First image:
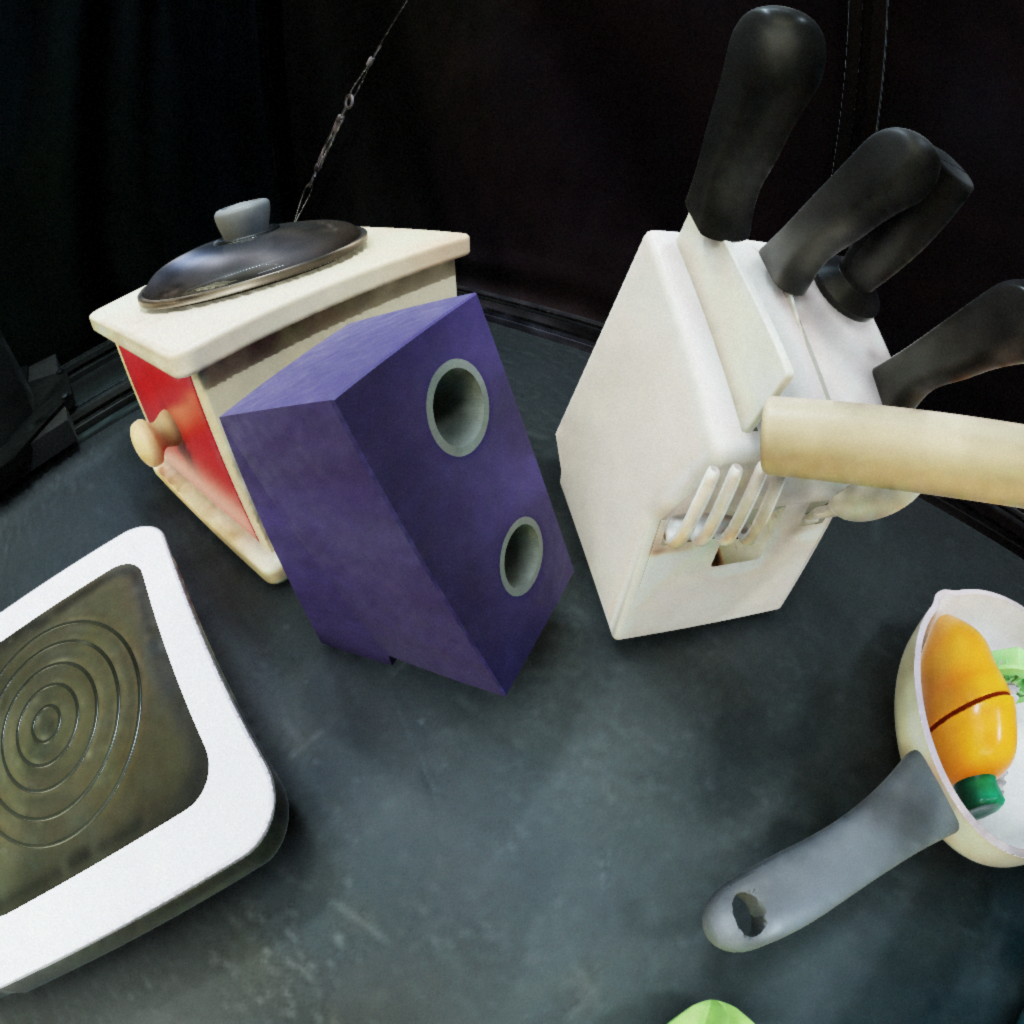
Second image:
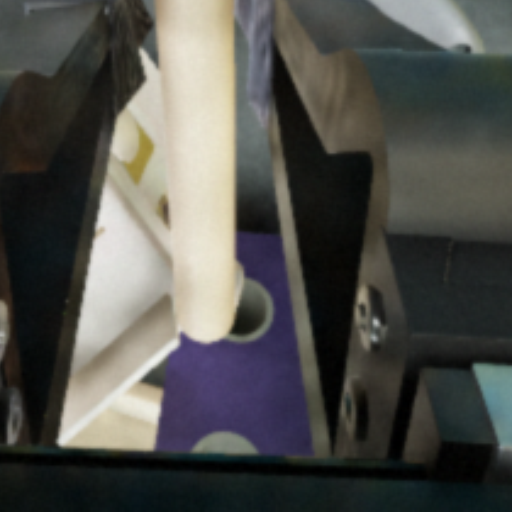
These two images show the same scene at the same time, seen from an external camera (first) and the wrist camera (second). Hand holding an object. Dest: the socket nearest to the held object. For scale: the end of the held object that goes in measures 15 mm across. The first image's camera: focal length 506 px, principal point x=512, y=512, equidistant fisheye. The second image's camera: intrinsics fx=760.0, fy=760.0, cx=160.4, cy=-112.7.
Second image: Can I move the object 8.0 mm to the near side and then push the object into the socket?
No. Swing the object's tail end 2 degrees left, pivoting on its leading end. Then make that move, and push it straight in.
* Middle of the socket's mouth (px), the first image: x=460, y=407
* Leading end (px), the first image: x=763, y=435
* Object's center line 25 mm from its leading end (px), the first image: x=893, y=447
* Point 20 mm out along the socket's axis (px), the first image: x=534, y=404
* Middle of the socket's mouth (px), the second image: x=224, y=476
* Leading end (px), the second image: x=205, y=315
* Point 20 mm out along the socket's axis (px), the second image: x=220, y=441
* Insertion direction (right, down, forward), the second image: [0.10, 0.86, 0.50]
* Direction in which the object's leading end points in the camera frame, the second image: [0.06, 0.86, 0.50]
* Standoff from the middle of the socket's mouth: 66.2 mm
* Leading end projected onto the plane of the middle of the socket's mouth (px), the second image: x=221, y=444
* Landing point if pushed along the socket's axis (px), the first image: x=475, y=430
